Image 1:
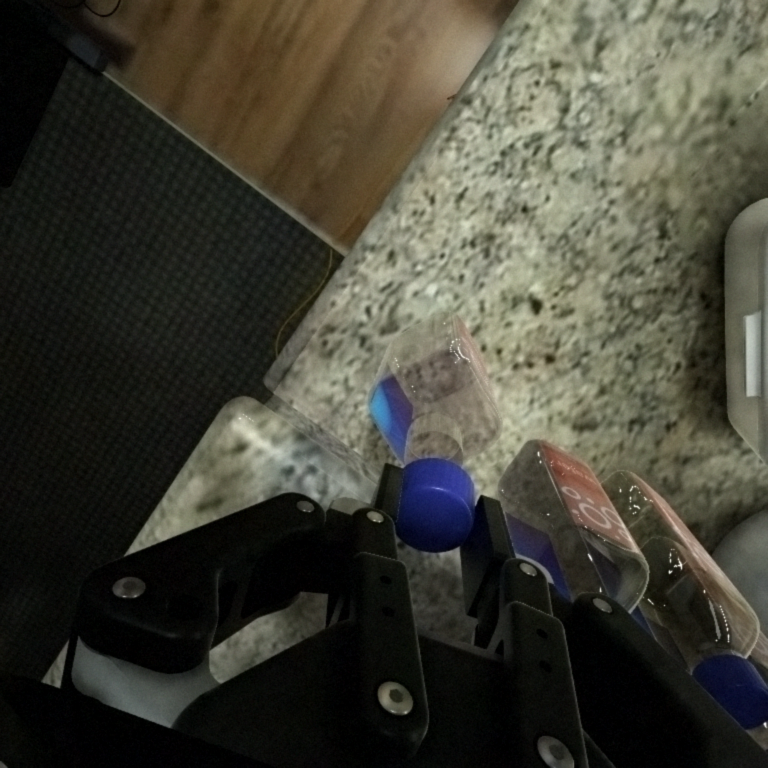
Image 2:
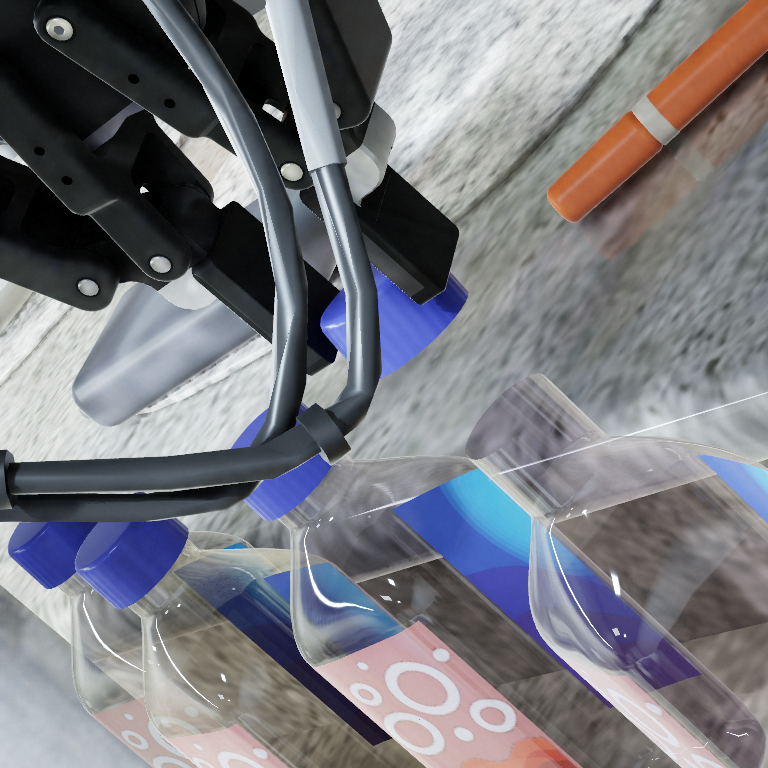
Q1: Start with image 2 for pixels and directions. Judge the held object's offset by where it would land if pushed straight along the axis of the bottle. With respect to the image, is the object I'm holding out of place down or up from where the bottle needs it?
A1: down
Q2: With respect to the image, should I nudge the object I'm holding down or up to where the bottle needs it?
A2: up
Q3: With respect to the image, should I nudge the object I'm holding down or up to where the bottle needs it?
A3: up
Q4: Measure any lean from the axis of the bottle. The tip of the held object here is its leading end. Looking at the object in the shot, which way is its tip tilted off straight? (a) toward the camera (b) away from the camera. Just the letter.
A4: a
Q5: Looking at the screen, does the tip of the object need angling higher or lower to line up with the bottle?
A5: Higher
